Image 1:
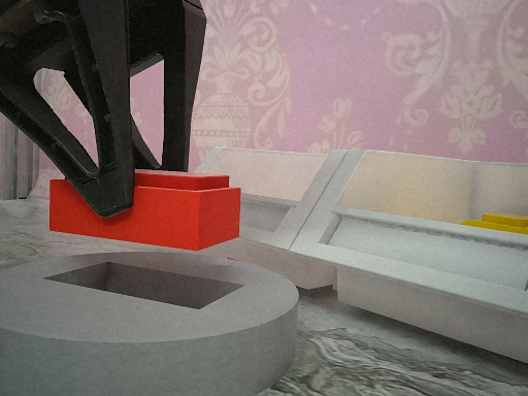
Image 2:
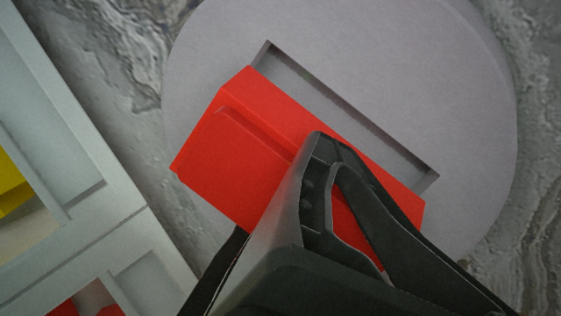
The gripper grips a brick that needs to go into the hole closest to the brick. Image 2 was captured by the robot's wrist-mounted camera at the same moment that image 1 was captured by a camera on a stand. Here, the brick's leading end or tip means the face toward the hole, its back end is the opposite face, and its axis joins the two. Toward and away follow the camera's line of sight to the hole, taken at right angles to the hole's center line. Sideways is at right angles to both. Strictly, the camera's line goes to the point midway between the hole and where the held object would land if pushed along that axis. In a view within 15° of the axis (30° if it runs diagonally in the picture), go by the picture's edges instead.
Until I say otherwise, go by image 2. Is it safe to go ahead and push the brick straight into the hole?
Yes. It's lined up and straight, so push it straight in.

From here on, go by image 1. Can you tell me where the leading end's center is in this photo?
(145,234)

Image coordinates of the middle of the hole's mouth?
(145,281)

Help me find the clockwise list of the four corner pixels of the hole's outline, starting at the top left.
(41,278), (107,261), (245,285), (198,309)

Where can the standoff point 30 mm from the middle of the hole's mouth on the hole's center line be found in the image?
(148,204)

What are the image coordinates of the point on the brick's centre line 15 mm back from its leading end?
(146,194)

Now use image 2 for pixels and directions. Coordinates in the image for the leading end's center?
(306,169)

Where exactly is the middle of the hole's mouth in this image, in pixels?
(321,146)

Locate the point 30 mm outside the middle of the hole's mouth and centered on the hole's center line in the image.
(293,191)

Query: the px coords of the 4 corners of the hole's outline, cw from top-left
(267,38), (440,175), (369,242), (213,120)

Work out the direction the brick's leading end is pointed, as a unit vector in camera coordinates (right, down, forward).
[0.31, -0.44, 0.84]

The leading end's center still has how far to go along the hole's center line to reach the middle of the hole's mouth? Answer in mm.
19.0 mm

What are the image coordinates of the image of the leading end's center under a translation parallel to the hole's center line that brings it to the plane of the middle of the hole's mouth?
(323,142)

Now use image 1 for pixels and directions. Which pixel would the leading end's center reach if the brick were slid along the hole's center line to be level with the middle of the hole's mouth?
(143,282)

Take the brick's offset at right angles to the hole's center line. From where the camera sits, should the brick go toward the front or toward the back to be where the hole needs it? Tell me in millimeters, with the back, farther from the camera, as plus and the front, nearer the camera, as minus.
+1.3 mm
